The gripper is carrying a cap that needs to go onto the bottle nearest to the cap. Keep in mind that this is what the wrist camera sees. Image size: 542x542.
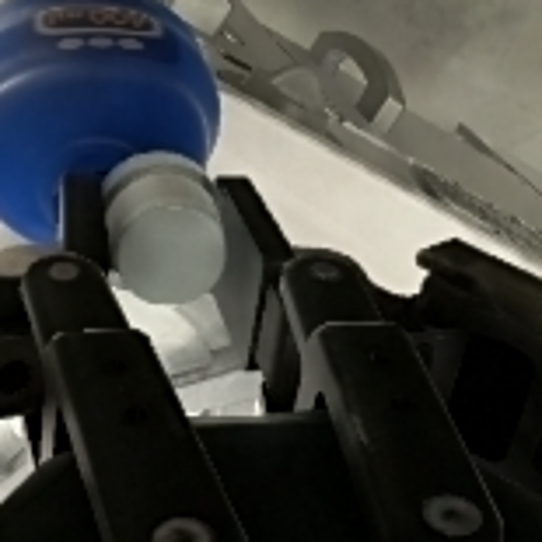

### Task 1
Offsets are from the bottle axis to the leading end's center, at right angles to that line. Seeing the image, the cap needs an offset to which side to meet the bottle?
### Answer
The left
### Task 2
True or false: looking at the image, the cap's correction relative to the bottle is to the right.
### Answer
False
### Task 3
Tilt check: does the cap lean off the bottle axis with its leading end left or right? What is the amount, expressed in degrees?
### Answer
2° left
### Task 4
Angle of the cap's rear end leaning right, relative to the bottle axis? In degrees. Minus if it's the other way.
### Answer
2
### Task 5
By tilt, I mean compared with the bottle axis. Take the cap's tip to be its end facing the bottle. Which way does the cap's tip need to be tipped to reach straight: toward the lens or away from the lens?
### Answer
Toward the lens, by 8°.
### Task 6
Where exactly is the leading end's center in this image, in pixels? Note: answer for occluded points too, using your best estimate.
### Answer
(156, 213)
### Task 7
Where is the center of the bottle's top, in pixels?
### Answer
(100, 212)
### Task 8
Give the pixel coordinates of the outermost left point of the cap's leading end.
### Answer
(92, 224)
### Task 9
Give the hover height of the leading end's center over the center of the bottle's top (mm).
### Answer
6.3
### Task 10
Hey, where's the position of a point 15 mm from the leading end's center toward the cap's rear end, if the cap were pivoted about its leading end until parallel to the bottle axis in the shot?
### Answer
(164, 251)
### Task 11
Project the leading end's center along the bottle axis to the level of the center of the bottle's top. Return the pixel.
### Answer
(152, 199)
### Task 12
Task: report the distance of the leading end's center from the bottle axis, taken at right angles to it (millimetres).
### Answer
10.7
